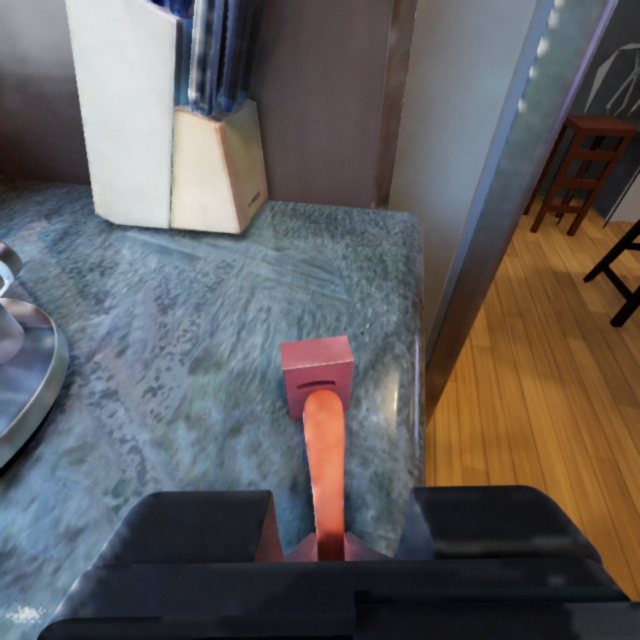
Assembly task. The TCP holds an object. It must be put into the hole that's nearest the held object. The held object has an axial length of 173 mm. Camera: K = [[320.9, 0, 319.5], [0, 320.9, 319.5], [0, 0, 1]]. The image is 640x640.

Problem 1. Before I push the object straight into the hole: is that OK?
Not yet. Swing the object's back end 6 deg to the right and 6 deg toward the viewer, pivoting on its leading end. Move the object 3.2 mm to the left and 6.7 mm toward the viewer. Then guide it straight in.
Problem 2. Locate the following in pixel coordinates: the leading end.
(322, 391)
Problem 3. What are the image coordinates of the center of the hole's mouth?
(315, 385)
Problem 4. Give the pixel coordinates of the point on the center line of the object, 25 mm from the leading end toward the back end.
(325, 434)
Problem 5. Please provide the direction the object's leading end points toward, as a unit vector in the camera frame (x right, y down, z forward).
[-0.06, -0.76, 0.64]
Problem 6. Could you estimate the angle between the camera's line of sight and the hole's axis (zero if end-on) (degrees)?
56
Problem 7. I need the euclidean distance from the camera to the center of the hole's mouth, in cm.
18.5 cm
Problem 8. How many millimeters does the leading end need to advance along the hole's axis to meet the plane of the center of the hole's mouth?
0.4 mm
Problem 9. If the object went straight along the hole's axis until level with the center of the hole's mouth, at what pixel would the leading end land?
(322, 390)
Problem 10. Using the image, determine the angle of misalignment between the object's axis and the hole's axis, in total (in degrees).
8
